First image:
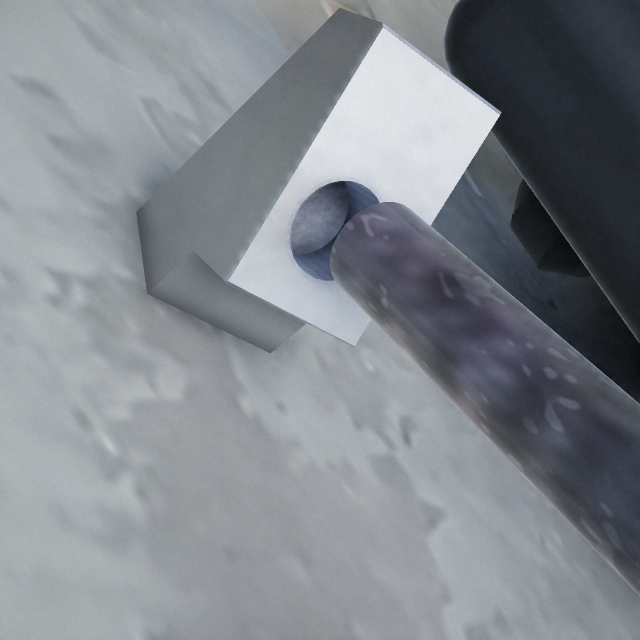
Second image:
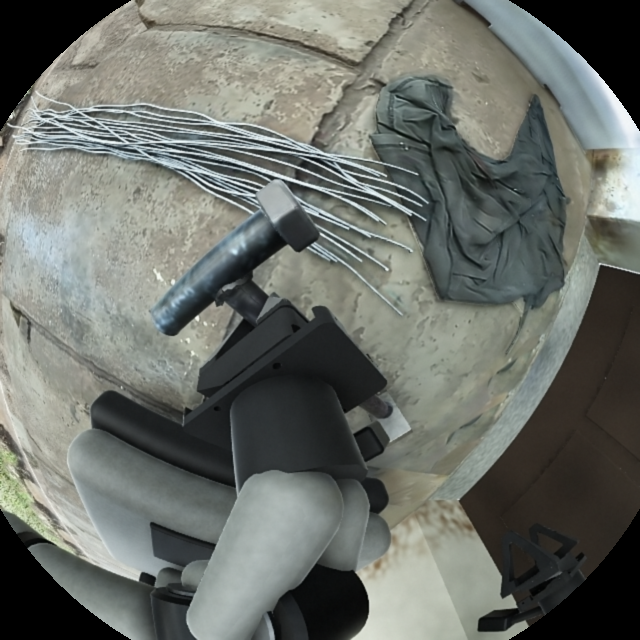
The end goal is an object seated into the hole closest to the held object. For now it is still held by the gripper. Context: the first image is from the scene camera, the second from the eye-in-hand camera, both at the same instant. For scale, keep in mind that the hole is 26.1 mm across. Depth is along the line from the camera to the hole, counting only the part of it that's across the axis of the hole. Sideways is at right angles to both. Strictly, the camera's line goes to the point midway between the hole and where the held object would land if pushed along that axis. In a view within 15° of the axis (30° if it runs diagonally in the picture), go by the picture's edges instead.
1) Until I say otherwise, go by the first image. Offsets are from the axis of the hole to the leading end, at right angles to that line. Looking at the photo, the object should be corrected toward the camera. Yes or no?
Yes
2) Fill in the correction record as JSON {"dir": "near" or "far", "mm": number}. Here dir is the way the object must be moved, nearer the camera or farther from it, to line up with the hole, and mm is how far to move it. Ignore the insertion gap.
{"dir": "near", "mm": 4.5}
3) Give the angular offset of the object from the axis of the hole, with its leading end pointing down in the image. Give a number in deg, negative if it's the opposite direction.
-6
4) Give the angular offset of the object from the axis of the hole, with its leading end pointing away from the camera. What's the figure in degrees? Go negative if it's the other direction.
-8
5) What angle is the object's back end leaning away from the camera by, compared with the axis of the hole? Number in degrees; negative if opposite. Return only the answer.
8
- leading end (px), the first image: (374, 247)
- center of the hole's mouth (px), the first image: (337, 231)
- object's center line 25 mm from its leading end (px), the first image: (429, 299)
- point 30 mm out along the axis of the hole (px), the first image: (396, 273)
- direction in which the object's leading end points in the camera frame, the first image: [-0.46, -0.52, 0.72]
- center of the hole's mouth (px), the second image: (383, 409)
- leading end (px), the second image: (380, 410)
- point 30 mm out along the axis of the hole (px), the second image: (379, 403)
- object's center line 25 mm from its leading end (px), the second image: (373, 404)
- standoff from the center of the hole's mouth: 10.5 mm
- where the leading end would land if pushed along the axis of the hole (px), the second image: (381, 412)
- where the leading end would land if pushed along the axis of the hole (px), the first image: (354, 233)
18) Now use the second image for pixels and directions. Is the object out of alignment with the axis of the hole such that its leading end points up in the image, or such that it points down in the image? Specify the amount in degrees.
3 deg down
